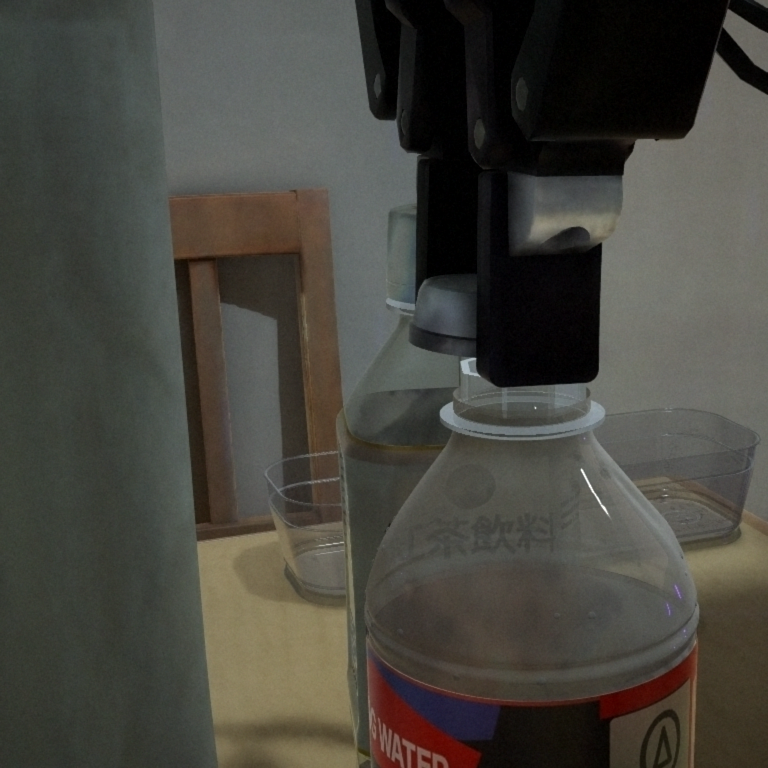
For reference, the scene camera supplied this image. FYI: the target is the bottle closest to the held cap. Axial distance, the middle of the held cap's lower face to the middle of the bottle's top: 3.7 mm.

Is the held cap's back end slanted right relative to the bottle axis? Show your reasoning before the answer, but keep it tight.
Lower end at (486, 343)
10 mm back along its center line: (489, 291)
If it were straight, that would be at (485, 292)
The difference has a component of 3.5 px right
At about 5.3 px/mm, that's 3.5 / 5.3 = 0.7 mm
Its back end leans asin(0.7 / 10) = 4° that way, so its lower end points left
Final answer: Yes
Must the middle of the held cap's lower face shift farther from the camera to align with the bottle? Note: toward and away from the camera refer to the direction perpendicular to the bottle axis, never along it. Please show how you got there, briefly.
Lower end at (486, 343), bottle at (522, 365)
Gap along the axis ≈ 3.7 mm
Pushed straight on, it lands at (486, 362)
Its miss has a component of 2.8 px farther from the camera
Scale that way ≈ 1.23 px/mm
Offset = 2.8 / 1.23 = 2.3 mm
Final answer: No
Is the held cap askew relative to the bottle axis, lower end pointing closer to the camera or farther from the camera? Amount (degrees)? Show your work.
Lower end at (486, 343)
10 mm back along its center line: (489, 291)
If it were straight, that would be at (485, 292)
The difference has a component of 0.3 px farther from the camera
At about 0.98 px/mm, that's 0.3 / 0.98 = 0.3 mm
Its back end leans asin(0.3 / 10) = 2° that way, so its lower end points closer to the camera
Final answer: 2° closer
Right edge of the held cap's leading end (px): (565, 347)
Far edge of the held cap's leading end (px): (487, 329)
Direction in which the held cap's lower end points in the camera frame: [-0.04, 0.98, 0.22]
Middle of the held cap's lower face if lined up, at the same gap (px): (521, 345)
